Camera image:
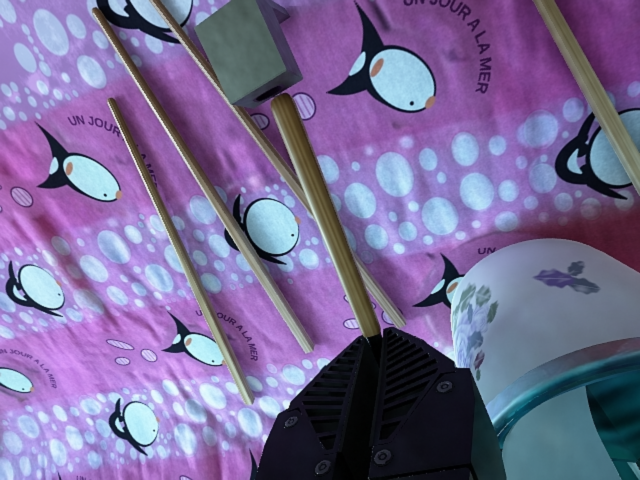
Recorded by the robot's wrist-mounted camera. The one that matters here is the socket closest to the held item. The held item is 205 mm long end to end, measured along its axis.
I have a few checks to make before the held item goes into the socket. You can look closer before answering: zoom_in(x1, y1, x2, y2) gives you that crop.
zoom_in(220, 70, 340, 190)
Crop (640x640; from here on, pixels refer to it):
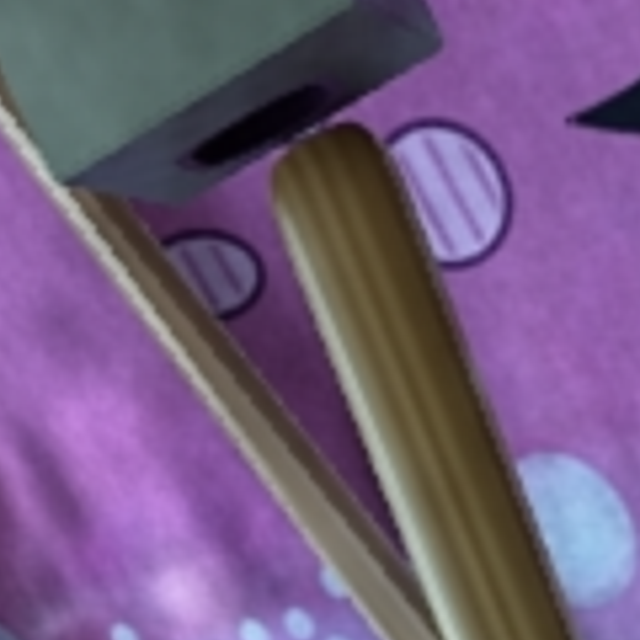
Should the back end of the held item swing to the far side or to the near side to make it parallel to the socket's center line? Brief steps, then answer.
If it were straight, the held item would be seen about 76° from end-on
It's seen about 68° from end-on
Its back end leans 76 - 68 = 8° to the near side, so its leading end points to the far side
Final answer: far side
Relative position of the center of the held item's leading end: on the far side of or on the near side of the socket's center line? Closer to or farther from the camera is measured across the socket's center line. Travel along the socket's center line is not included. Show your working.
Leading end at [318, 143], socket at [262, 125]
Gap along the axis ≈ 1.7 mm
Pushed straight in, it lands at [309, 123]
Its miss has a component of 18.5 px to the far side
Scale that way ≈ 3.67 px/mm
Offset = 18.5 / 3.67 = 5.0 mm
Final answer: far side
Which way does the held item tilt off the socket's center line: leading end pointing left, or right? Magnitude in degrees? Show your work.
Leading end at [318, 143]
30 mm back along its center line: [458, 496]
If it were straight, that would be at [479, 495]
The difference has a component of 19.8 px left
At about 12.52 px/mm, that's 19.8 / 12.52 = 1.6 mm
Its back end leans asin(1.6 / 30) = 3° that way, so its leading end points right
Final answer: right, 3°
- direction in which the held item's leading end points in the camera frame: [-0.37, -0.93, 0.00]
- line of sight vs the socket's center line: 75°
